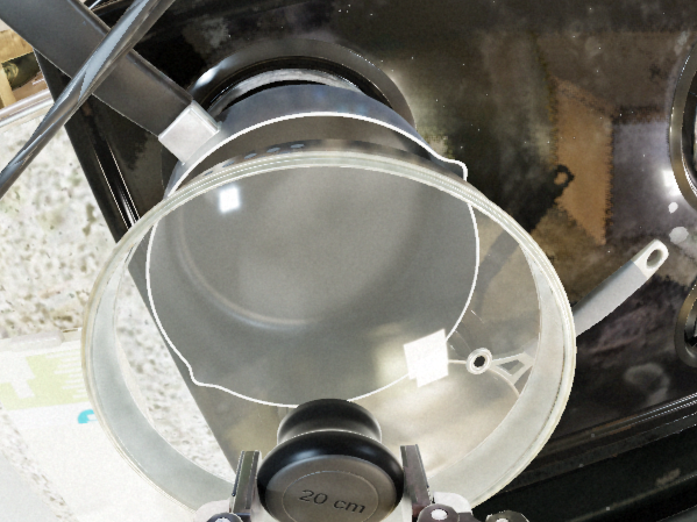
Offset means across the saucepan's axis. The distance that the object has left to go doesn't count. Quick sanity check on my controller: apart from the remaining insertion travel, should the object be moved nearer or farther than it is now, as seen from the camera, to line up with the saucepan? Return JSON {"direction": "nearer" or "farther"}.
{"direction": "farther"}
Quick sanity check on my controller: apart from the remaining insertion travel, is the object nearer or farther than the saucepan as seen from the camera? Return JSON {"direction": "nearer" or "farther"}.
{"direction": "nearer"}
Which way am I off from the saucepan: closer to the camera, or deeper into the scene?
Closer to the camera.
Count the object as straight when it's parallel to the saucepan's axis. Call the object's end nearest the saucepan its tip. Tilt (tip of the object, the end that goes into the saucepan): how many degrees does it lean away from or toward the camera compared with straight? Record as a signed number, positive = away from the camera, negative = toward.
4°
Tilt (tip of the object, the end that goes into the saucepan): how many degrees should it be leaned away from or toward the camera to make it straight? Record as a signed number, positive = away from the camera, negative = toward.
-4°
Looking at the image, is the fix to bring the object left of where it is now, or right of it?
The fix is to bring it right.
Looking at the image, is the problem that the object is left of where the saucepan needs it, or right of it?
It's left of it.
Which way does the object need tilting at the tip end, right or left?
Left
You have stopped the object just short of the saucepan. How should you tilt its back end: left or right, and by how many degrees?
Right, 7°
